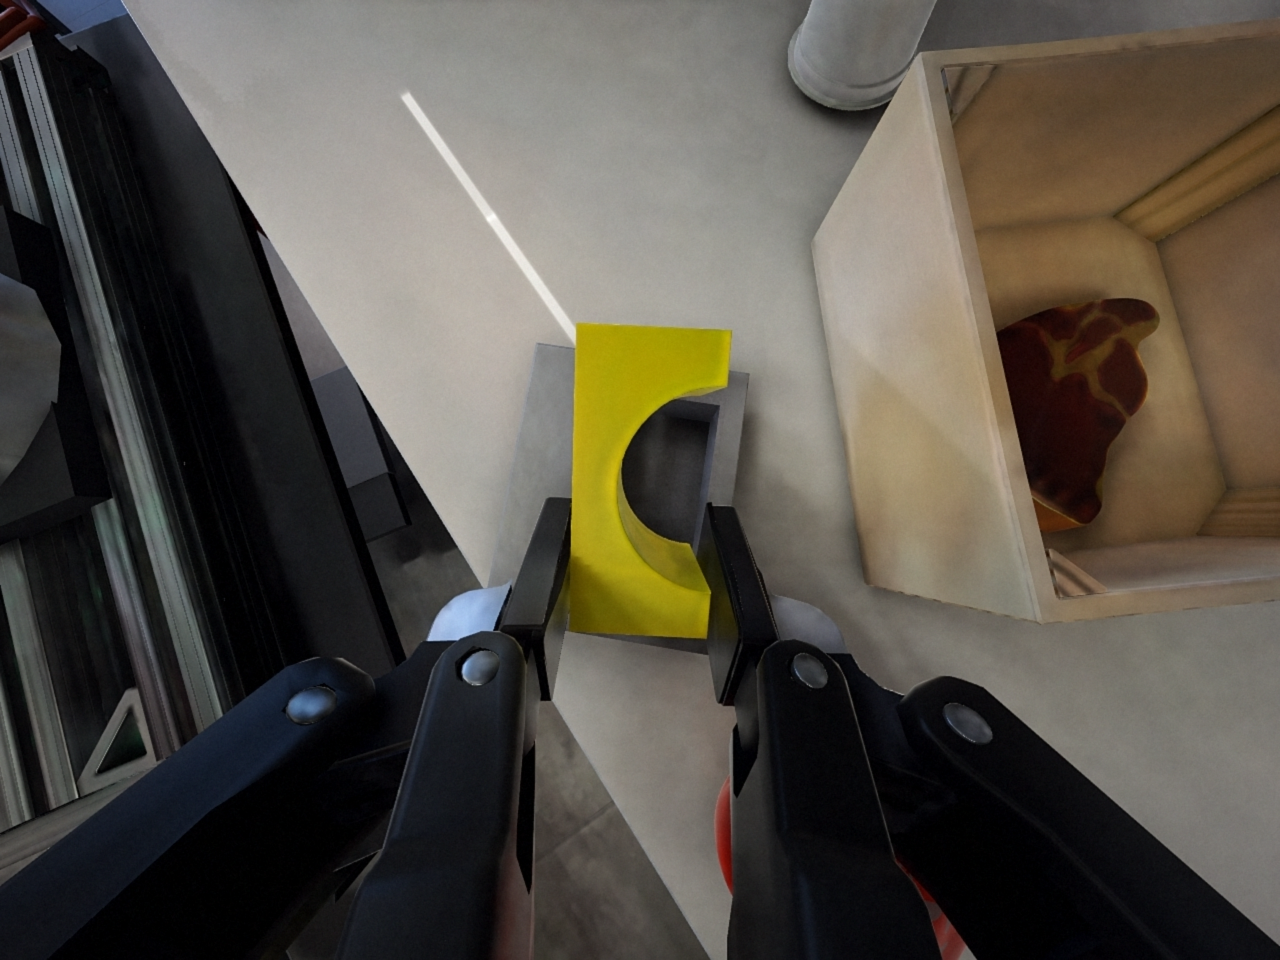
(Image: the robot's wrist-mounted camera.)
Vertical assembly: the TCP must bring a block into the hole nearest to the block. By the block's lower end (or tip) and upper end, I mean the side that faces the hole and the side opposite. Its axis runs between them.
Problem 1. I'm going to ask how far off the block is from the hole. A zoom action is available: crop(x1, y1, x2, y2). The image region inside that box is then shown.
crop(360, 270, 860, 770)
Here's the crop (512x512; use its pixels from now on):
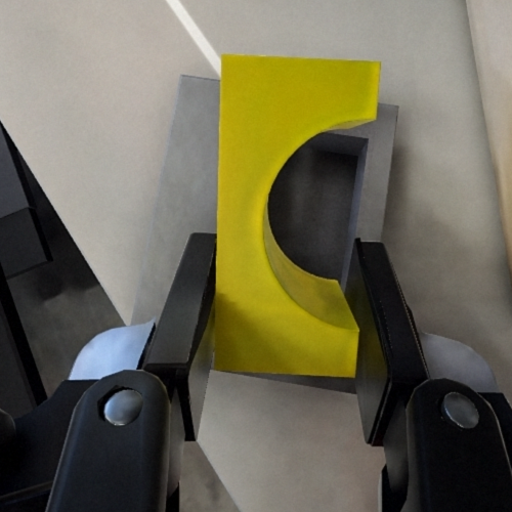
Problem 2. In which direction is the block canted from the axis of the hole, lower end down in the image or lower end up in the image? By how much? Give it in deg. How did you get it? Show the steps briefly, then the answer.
Lower end at x=289, y=204
30 mm back along its center line: x=291, y=224
If it were straight, that would be at x=287, y=181
The difference has a component of 42.1 px down in the image
At about 5.11 px/mm, that's 42.1 / 5.11 = 8.2 mm
Its upper end leans asin(8.2 / 30) = 16° that way, so its lower end points up in the image
Final answer: 16° up
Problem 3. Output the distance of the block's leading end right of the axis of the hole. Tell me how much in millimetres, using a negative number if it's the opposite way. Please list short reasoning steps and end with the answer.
Lower end at x=289, y=204, hole at x=305, y=231
Gap along the axis ≈ 13.2 mm
Pushed straight in, it lands at x=289, y=210
Its miss has a component of 15.9 px left
Scale that way ≈ 3.36 px/mm
Offset = 15.9 / 3.36 = 4.7 mm
Final answer: -4.7
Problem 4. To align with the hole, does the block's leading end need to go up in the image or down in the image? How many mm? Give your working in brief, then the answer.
Lower end at x=289, y=204, hole at x=305, y=231
Gap along the axis ≈ 13.2 mm
Pushed straight in, it lands at x=289, y=210
Its miss has a component of 20.5 px up in the image
Scale that way ≈ 3.34 px/mm
Offset = 20.5 / 3.34 = 6.1 mm
Final answer: 6.1 mm down
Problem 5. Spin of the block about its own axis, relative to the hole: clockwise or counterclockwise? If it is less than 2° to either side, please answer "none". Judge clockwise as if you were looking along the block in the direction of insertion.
counterclockwise
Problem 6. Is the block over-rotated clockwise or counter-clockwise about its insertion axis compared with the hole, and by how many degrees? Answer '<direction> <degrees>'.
counter-clockwise 6
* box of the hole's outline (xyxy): [238, 124, 369, 345]
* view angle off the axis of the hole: 5°
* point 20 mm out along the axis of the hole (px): x=307, y=224
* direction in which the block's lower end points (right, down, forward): [-0.01, -0.16, 0.99]
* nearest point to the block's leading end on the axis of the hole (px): x=306, y=227
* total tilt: 16°
